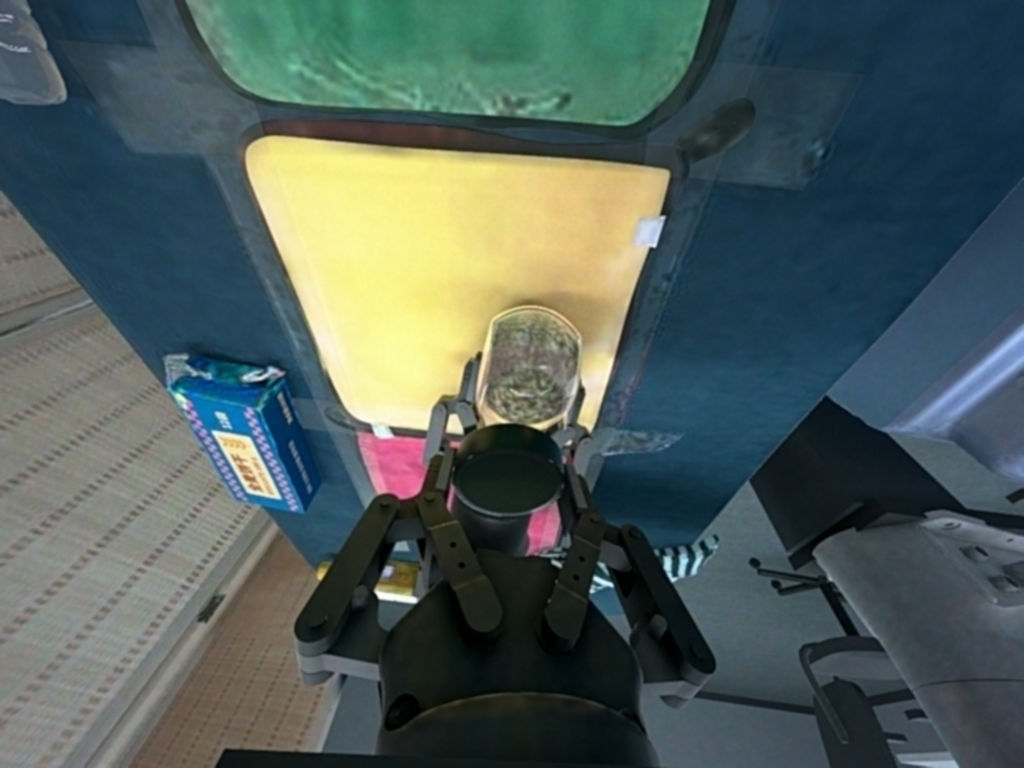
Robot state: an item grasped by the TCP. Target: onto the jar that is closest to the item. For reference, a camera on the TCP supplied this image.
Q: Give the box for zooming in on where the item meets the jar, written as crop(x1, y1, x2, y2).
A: crop(450, 330, 620, 500)
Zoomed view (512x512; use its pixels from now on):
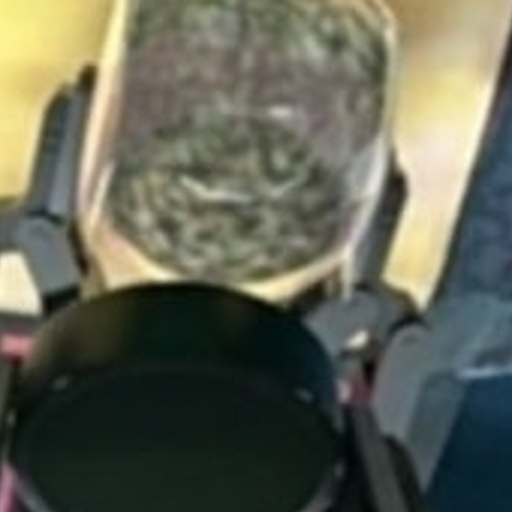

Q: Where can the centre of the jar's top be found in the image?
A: (221, 238)

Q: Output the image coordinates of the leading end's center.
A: (177, 393)

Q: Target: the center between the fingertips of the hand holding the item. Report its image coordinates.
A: (174, 416)

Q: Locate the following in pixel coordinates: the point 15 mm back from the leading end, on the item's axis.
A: (176, 455)

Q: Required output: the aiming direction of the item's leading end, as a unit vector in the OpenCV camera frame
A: [0.01, -0.60, 0.80]

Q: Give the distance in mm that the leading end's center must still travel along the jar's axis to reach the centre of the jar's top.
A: 39.5 mm

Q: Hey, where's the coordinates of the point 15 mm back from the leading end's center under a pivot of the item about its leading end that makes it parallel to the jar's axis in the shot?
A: (168, 456)

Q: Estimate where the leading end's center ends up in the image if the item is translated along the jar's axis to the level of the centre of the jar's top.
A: (196, 255)

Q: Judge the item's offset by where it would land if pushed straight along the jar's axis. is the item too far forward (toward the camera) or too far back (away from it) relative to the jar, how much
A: too far back, 6.5 mm

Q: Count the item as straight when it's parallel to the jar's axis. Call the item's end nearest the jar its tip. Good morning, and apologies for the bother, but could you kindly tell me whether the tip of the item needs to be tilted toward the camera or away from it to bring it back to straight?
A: Toward

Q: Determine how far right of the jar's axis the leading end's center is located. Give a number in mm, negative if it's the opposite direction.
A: -5.1
